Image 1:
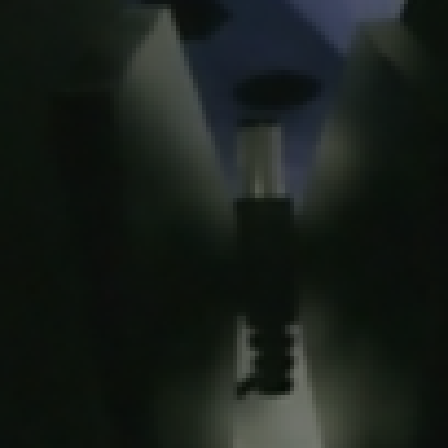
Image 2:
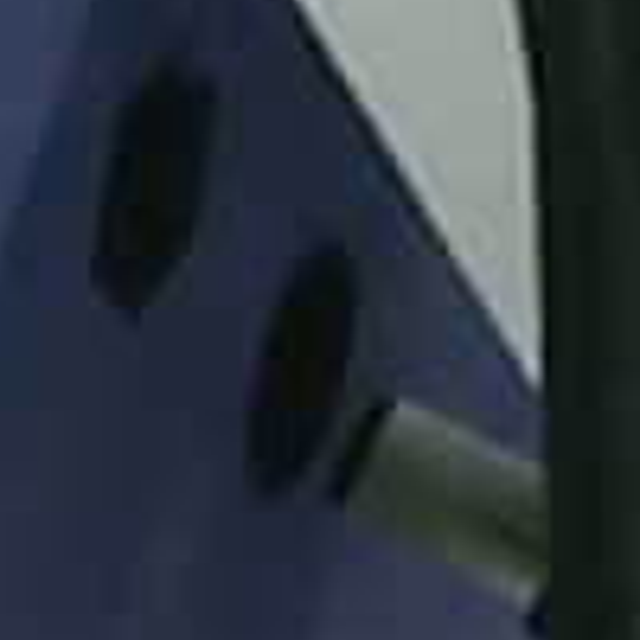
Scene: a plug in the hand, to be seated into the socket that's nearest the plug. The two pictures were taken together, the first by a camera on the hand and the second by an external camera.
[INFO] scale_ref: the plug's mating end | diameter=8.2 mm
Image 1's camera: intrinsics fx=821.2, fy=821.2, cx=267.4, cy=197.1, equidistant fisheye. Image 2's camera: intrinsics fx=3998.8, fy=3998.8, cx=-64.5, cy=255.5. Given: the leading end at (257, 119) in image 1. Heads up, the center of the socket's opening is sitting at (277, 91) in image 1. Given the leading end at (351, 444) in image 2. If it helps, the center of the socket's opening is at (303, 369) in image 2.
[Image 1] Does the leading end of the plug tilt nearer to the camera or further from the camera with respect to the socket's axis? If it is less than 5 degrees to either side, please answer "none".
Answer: nearer
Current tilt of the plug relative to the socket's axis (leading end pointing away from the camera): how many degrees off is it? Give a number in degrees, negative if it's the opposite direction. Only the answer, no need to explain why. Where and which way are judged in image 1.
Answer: -18
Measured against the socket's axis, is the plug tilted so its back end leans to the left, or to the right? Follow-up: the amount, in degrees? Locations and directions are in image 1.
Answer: left, 1 degree
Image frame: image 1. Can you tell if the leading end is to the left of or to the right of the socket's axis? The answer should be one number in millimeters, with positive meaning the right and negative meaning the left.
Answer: -3
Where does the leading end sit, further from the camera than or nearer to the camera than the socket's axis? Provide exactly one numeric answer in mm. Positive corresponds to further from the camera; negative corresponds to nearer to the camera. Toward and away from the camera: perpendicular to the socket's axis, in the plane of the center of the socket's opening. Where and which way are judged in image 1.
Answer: 1
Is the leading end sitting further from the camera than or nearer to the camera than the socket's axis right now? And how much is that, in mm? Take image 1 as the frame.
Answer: further, 1 mm
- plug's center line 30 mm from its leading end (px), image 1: (272, 348)
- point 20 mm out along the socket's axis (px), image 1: (289, 241)
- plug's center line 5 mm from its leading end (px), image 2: (455, 496)
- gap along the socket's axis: 3 mm
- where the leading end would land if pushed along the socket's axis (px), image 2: (278, 424)
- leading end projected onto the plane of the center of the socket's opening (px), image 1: (255, 94)
